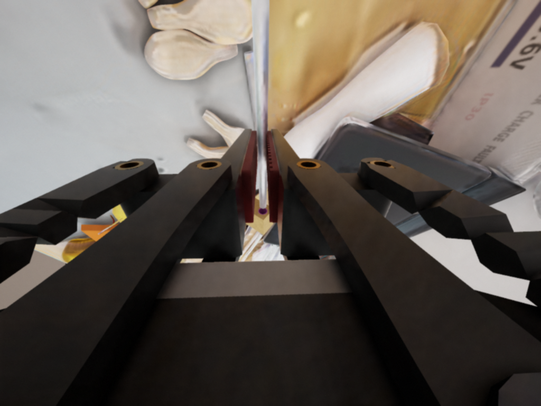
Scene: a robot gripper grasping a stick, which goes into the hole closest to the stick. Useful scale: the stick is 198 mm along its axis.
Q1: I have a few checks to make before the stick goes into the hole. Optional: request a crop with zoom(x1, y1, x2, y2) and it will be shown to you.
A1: zoom(210, 160, 310, 260)
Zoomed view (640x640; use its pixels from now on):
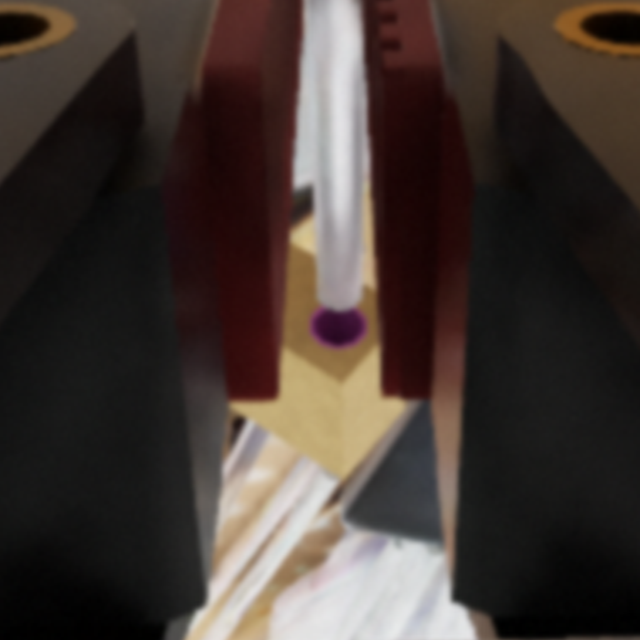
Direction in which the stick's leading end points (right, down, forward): [-0.03, 0.60, 0.80]
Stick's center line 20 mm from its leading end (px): [338, 209]

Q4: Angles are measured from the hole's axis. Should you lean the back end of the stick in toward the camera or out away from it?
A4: away
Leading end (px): [339, 293]
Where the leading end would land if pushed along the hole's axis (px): [340, 336]
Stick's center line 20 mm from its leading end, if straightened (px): [338, 201]
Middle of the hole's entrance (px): [338, 325]

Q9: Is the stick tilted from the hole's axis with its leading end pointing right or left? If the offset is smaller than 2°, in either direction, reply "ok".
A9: ok
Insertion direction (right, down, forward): [-0.02, 0.65, 0.76]

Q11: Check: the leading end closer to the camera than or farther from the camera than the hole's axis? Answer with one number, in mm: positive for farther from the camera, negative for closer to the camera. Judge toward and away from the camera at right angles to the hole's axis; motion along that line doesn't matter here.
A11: -2.3

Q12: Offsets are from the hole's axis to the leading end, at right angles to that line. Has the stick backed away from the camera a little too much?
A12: No
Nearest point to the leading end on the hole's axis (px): [337, 281]
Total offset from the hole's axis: 2.3 mm
